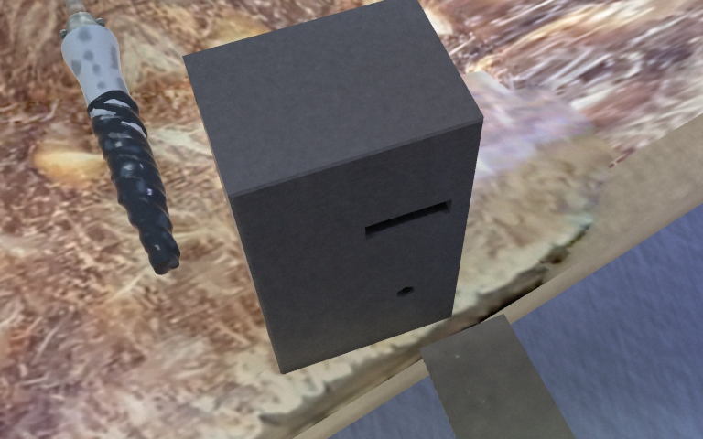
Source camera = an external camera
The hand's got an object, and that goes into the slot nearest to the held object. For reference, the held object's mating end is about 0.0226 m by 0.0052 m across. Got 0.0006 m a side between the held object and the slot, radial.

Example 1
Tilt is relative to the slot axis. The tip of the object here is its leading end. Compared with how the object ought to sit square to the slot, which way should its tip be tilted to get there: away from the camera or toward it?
Toward it
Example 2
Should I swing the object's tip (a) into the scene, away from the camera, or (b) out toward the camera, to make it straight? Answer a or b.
b
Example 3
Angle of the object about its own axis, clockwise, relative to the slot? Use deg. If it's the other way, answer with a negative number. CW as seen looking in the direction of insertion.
-8
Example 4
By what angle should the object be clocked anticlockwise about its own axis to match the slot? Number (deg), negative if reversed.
-8
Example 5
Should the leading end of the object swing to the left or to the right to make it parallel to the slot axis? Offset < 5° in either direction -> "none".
none
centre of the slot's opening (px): [408, 219]
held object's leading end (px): [462, 335]
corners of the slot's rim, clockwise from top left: [365, 227], [452, 199], [450, 212], [365, 239]
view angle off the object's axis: 64°
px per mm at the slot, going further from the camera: 1.9
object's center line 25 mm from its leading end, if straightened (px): [507, 433]
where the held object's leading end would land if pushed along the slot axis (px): [408, 219]
